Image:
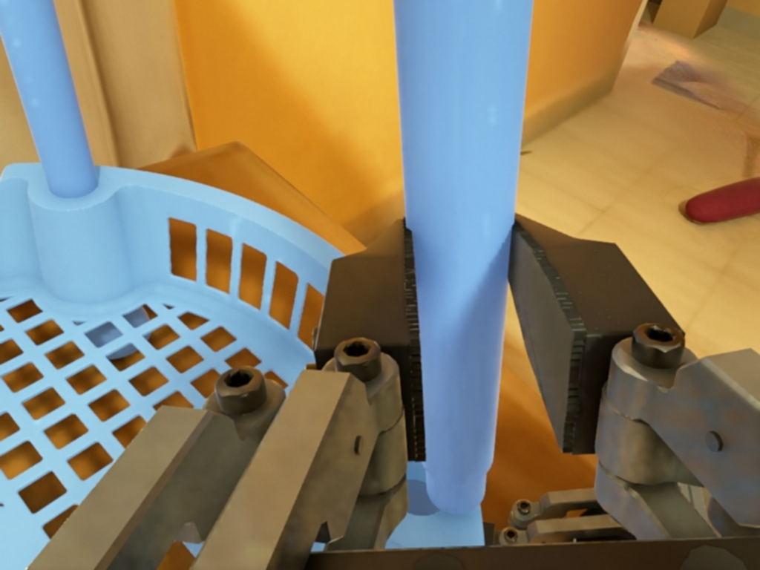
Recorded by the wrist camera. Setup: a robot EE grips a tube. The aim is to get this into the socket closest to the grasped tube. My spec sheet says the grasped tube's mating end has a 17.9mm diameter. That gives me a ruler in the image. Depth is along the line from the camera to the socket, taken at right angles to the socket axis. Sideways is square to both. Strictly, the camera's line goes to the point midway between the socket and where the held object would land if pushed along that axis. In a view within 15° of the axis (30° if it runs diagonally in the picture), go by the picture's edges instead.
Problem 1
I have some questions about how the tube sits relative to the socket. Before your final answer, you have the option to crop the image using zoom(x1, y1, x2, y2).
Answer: zoom(290, 310, 550, 570)
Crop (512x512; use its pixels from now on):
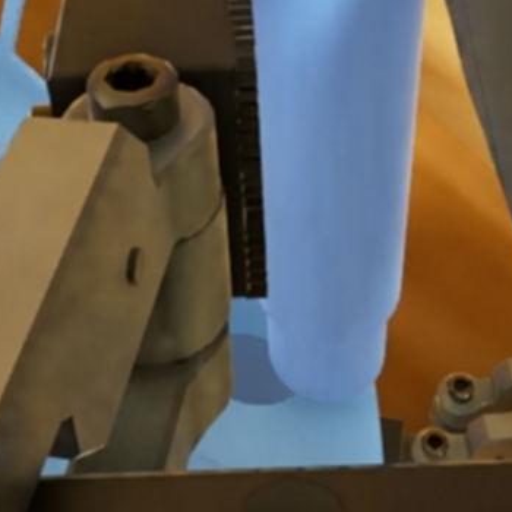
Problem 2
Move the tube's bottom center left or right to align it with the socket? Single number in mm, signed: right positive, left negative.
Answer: -10.5
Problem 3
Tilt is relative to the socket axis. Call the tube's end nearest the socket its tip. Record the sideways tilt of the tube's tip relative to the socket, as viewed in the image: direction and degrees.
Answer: Right, 11°
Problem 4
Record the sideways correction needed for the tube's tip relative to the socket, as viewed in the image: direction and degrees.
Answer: Left, 11°
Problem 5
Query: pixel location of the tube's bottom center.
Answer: (326, 351)
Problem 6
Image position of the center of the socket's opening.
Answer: (255, 348)
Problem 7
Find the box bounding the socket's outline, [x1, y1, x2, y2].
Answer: [197, 296, 312, 405]
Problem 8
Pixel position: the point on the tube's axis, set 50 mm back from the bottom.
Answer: (328, 149)
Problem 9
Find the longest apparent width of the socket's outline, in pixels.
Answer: 120 px
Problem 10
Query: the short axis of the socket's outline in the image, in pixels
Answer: 105 px
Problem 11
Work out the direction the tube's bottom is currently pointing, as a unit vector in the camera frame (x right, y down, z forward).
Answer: [0.08, 0.75, 0.66]
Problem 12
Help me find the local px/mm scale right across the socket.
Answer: 6.4
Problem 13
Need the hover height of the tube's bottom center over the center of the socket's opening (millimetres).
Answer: 2.9 mm
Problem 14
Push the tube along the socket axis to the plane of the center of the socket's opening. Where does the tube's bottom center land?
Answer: (322, 360)
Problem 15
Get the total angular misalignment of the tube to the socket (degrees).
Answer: 11°
